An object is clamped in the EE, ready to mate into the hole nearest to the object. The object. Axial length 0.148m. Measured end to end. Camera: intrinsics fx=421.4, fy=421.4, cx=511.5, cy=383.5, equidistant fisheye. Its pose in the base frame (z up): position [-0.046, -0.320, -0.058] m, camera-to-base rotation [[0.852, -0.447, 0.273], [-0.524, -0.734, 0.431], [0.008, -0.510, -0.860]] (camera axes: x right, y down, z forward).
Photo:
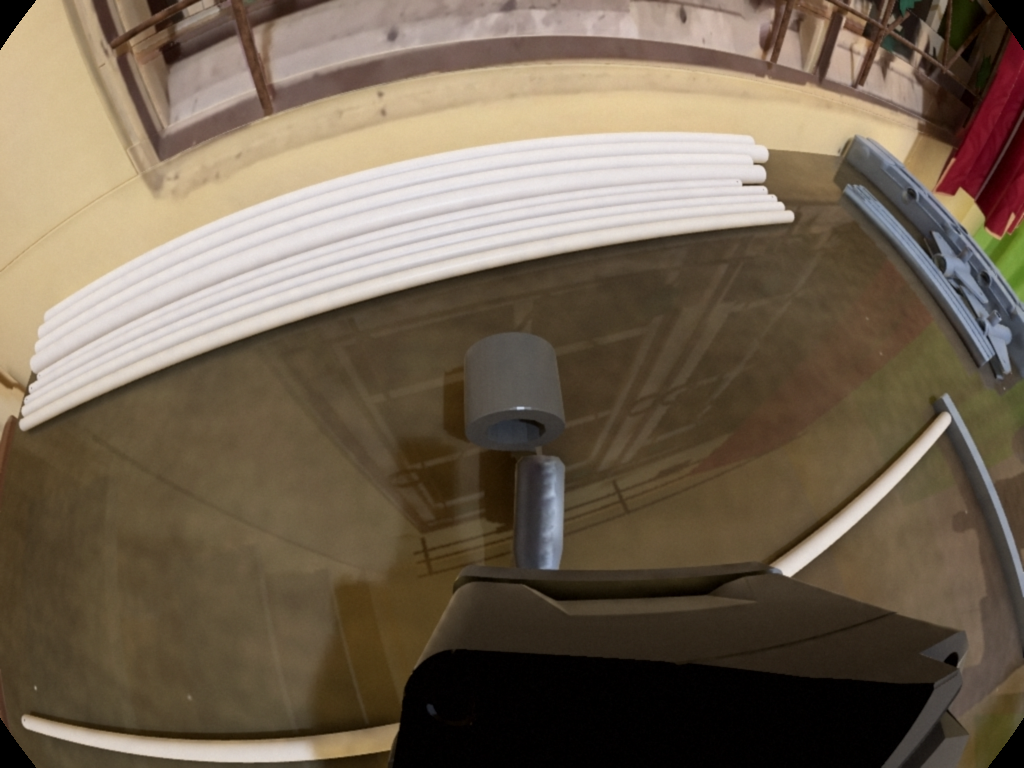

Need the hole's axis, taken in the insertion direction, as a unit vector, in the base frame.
[0.47, 0.88, 0.00]
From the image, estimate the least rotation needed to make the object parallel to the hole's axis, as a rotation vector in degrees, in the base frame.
[-12, 6, 5]
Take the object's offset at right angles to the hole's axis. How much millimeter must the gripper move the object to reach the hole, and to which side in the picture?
8 mm to the left
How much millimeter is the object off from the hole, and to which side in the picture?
8 mm to the right
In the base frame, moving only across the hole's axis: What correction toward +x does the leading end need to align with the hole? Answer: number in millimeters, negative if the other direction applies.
-7
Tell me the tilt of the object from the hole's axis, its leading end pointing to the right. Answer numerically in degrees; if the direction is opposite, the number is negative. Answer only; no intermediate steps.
6
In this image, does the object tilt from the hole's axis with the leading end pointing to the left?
no
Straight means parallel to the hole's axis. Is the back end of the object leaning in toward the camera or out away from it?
away
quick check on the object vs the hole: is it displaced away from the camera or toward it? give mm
away from the camera, 4 mm
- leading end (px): [540, 457]
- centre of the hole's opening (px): [515, 432]
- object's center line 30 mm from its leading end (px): [538, 544]
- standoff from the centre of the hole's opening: 9 mm
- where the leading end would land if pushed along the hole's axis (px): [538, 434]
